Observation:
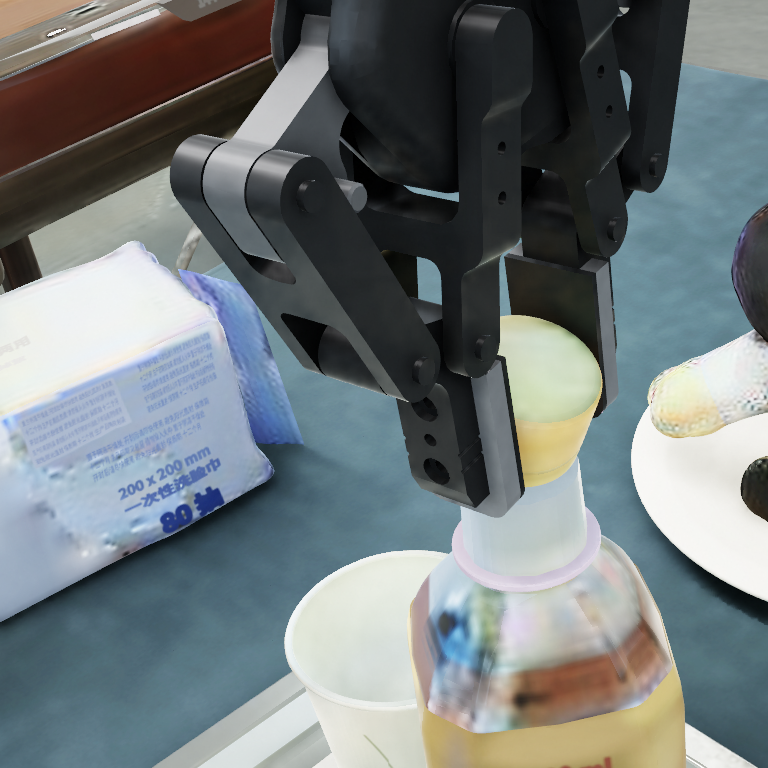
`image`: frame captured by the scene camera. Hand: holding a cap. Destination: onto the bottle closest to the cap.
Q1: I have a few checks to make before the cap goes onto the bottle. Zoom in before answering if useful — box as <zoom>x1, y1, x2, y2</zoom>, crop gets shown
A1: <zoom>380, 280, 630, 530</zoom>
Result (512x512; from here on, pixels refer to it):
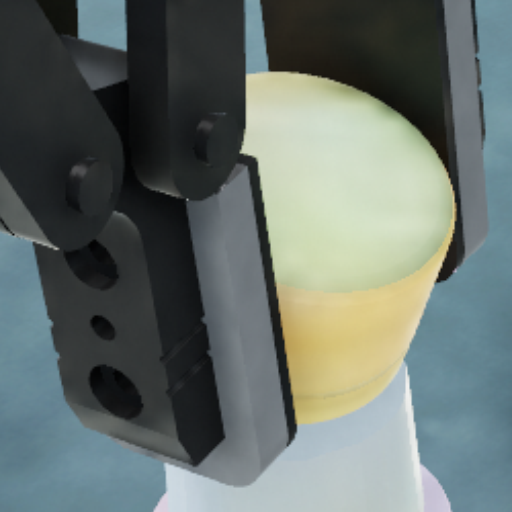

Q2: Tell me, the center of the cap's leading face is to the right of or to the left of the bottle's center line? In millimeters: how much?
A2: 1 mm left

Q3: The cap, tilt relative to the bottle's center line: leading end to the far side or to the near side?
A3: far side

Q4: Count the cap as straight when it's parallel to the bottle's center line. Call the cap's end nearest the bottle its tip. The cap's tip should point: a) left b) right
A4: b

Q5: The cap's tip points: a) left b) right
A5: a

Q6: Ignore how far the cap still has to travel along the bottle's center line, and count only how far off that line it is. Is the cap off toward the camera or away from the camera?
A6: away from the camera

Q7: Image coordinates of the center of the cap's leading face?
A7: (260, 308)

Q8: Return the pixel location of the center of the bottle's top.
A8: (283, 386)

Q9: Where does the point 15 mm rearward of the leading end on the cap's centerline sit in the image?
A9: (292, 214)

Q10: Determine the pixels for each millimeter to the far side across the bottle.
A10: 5.5

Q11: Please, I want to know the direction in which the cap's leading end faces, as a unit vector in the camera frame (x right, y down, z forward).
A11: [-0.15, 0.67, 0.73]

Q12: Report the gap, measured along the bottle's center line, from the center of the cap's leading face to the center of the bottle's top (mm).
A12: 9

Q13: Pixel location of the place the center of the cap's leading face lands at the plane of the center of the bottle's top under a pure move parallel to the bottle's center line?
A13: (270, 378)

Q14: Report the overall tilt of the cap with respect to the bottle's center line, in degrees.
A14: 23
